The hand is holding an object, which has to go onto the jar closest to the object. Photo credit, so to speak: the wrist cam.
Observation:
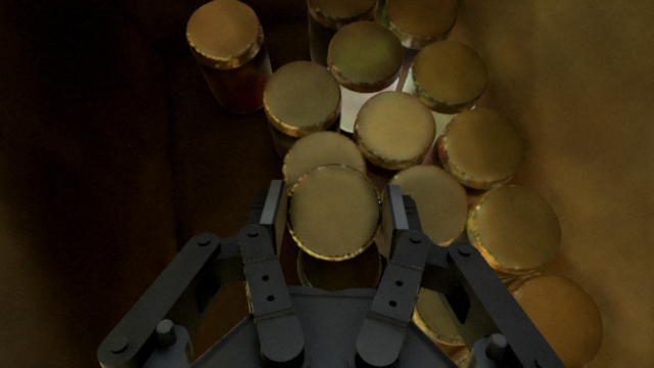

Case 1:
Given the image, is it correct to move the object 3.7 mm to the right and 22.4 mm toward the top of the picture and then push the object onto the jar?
No. That move goes the wrong way. Tilt the object's upper end 9° toward the top of the picture, pivoting on its bottom. Shift the object 3.7 mm to the right and 22.4 mm toward the bottom of the picture. Then push it straight on.
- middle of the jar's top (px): (340, 258)
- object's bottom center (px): (334, 212)
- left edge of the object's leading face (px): (286, 212)
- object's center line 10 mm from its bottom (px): (334, 210)
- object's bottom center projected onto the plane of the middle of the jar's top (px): (333, 218)
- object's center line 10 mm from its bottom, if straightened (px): (334, 207)
